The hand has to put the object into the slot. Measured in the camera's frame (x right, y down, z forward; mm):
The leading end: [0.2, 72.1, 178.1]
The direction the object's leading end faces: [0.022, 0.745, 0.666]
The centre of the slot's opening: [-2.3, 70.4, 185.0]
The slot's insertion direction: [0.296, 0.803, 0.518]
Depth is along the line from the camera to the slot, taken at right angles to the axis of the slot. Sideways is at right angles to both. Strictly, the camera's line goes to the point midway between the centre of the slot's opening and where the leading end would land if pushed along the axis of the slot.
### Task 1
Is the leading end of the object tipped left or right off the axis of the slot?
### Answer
left

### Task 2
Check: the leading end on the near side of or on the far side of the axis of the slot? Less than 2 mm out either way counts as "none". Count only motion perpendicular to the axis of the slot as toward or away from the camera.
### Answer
near side

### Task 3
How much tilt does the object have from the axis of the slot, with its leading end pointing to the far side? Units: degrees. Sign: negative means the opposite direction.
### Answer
15

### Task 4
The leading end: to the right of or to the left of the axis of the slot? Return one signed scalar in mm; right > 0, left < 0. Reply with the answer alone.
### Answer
0.2
